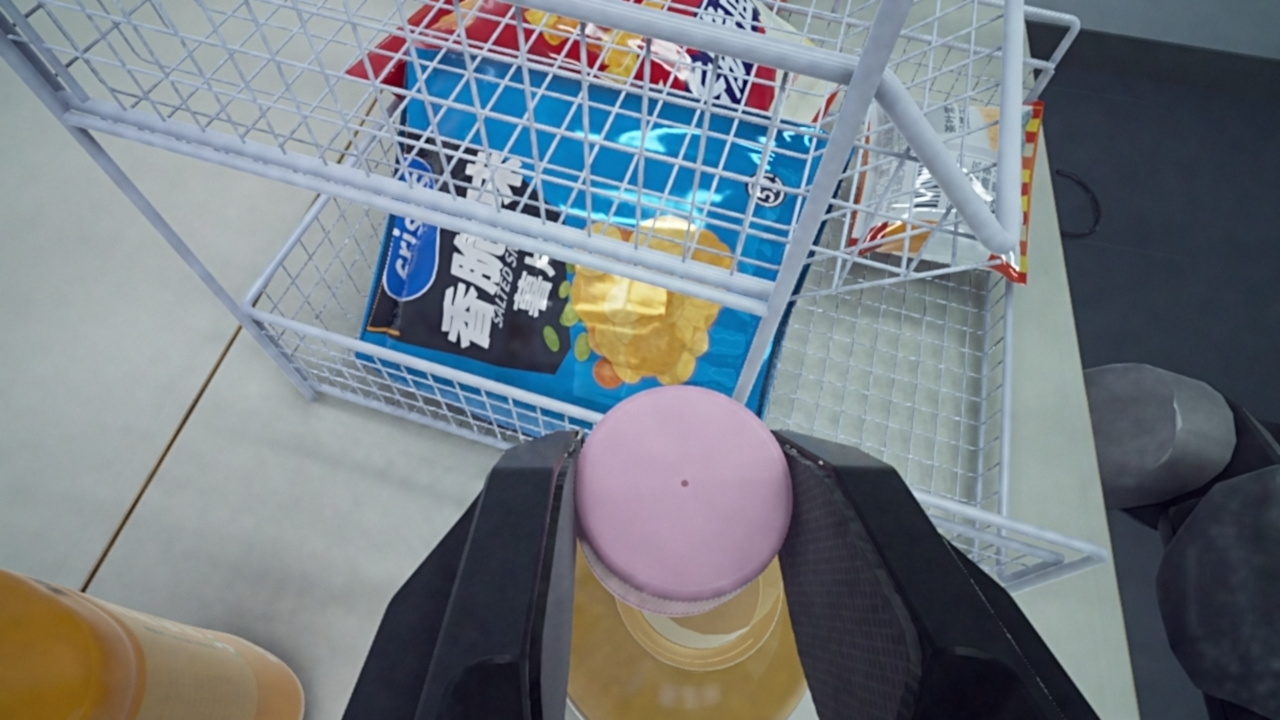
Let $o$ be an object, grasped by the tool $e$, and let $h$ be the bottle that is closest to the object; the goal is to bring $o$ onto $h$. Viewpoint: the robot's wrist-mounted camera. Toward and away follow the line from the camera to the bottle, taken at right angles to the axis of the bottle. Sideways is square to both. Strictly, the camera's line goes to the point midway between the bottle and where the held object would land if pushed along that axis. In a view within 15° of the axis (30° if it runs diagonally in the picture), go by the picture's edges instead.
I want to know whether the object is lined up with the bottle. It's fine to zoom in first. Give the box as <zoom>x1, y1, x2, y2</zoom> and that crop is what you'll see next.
<zoom>450, 310, 860, 720</zoom>
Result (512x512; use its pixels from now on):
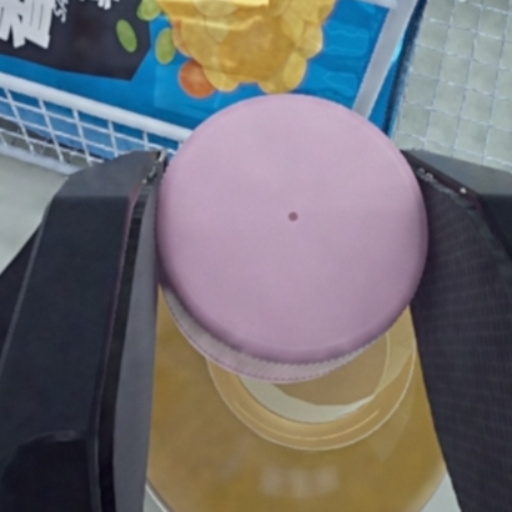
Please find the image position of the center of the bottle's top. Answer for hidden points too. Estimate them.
[325, 306]
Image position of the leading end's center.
[277, 256]
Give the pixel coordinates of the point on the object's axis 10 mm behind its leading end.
[285, 235]
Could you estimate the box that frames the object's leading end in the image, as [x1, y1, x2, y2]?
[158, 144, 395, 383]
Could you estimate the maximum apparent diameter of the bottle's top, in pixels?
192
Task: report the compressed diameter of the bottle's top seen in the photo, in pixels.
180
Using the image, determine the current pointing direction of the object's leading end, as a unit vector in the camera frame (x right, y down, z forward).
[-0.05, 0.44, 0.90]
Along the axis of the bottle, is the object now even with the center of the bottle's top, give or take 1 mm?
no
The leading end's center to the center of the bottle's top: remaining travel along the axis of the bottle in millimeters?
9.0 mm
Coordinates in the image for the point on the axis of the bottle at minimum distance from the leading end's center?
[335, 289]
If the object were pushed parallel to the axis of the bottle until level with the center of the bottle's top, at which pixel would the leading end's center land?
[271, 275]
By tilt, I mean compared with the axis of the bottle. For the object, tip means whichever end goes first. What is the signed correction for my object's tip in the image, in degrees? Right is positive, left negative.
2°
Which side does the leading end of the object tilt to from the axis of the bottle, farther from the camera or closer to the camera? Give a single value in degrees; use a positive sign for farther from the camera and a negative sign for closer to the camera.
3
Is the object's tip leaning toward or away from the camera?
It's leaning away from the camera.
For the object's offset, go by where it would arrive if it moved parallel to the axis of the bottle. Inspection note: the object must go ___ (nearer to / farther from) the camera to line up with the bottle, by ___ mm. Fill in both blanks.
Nearer to, 0.6 mm
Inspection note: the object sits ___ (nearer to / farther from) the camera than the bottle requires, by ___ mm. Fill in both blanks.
Farther from, 0.6 mm
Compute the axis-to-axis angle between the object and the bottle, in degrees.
4
